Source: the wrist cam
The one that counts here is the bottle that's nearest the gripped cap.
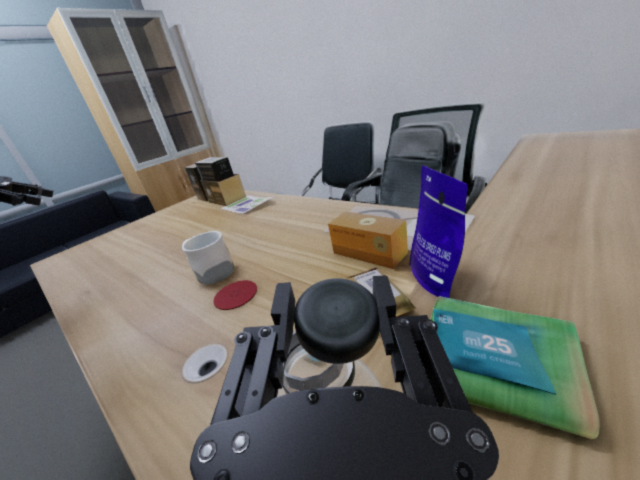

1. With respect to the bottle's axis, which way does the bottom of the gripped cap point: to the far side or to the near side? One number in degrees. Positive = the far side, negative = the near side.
13.7
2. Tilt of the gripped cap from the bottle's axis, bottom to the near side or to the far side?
far side
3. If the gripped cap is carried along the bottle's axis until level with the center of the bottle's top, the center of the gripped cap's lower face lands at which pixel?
(342,346)
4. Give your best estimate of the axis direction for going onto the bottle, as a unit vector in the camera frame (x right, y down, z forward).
[0.19, 0.86, 0.47]
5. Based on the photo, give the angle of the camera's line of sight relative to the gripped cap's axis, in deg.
32.8 deg
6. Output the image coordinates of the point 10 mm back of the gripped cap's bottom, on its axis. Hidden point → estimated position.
(336,311)
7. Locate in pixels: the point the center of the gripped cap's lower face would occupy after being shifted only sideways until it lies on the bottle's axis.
(302,327)
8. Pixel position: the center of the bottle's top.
(308,350)
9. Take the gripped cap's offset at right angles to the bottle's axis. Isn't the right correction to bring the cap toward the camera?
No
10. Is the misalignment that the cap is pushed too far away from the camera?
No
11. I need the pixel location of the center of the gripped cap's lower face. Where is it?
(337,323)
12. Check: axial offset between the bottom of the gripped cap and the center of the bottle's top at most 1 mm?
no
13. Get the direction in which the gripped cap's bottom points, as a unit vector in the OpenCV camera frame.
[0.07, 0.75, 0.65]
